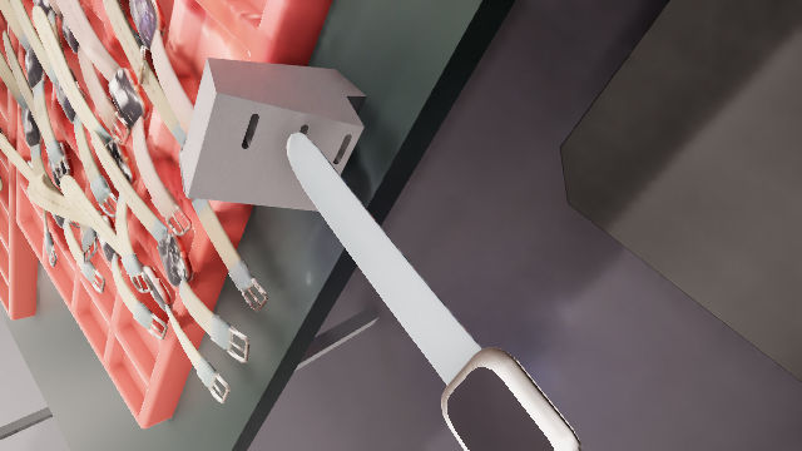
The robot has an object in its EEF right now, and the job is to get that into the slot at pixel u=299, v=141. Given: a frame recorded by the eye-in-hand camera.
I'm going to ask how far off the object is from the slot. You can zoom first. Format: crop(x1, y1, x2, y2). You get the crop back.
crop(210, 70, 370, 230)
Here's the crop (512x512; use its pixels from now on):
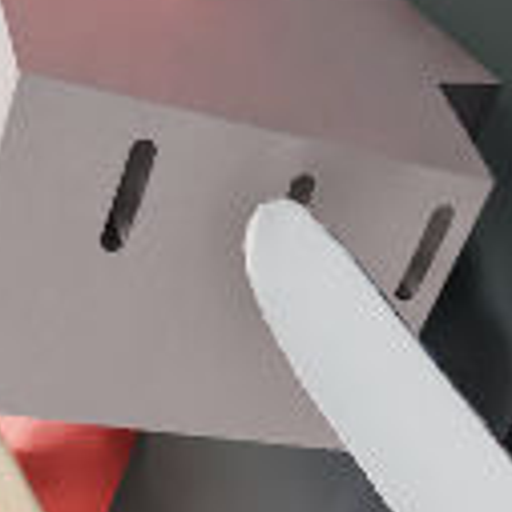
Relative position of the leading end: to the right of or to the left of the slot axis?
left
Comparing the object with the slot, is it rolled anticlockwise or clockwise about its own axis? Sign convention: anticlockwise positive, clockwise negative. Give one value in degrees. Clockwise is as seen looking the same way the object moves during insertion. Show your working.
Across its leading end, its midline runs from (246, 246) to (266, 197)
Matched to the slot, that would run from (247, 246) to (265, 197)
So it's rolled about 1° clockwise
Answer: -1
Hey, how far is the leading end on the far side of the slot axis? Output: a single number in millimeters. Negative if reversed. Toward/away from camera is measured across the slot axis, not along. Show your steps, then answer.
Leading end at (256, 221), slot at (286, 227)
Gap along the axis ≈ 6.8 mm
Pushed straight in, it lands at (245, 195)
Its miss has a component of 44.0 px nearer to the camera
Scale that way ≈ 5.41 px/mm
Offset = 44.0 / 5.41 = 8.1 mm
Answer: -8.1
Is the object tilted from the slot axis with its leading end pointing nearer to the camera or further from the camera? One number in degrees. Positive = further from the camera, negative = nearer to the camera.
-5
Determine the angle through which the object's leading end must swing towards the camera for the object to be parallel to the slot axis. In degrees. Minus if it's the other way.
-5
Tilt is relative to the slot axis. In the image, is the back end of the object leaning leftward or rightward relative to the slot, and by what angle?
Rightward, 10°
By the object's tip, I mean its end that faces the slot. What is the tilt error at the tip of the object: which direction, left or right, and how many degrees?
Left, 10°
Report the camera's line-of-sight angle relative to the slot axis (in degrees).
38°
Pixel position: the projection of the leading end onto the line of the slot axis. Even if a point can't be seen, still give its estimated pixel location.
(297, 253)
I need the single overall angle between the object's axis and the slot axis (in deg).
11°
